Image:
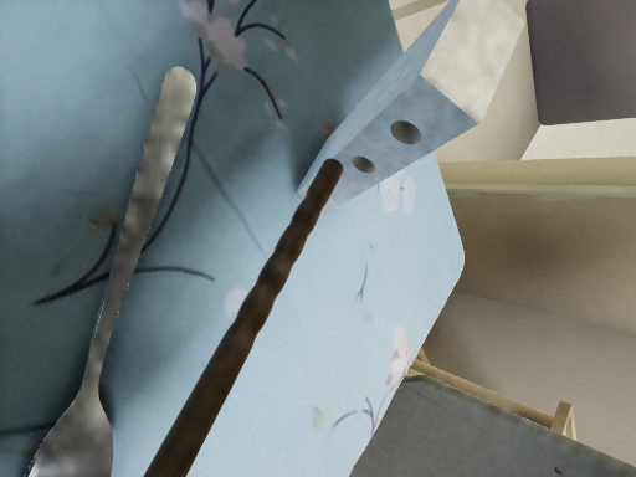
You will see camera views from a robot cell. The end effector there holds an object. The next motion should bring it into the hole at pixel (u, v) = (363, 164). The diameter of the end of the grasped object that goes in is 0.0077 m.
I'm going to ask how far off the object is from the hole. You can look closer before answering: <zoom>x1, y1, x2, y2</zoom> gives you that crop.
<zoom>260, 90, 400, 230</zoom>
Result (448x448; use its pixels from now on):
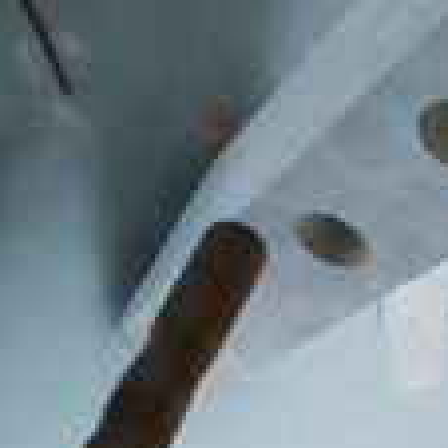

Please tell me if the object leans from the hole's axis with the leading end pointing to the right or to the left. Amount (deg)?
left, 2 degrees

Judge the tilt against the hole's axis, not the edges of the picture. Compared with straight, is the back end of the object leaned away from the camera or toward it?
Toward the camera

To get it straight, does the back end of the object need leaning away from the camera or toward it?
Away from the camera

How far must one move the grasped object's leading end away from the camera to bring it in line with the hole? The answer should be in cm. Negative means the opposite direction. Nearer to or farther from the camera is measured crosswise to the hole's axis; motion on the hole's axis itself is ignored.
0.48

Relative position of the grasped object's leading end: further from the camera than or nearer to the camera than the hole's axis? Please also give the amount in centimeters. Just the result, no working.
nearer, 0.48 cm
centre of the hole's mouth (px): [330, 240]
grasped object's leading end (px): [237, 242]
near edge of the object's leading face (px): [248, 220]
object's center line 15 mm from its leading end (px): [184, 340]
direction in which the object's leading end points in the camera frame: [0.39, -0.77, 0.51]
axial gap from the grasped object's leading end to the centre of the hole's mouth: 0.89 cm
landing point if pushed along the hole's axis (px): [273, 180]
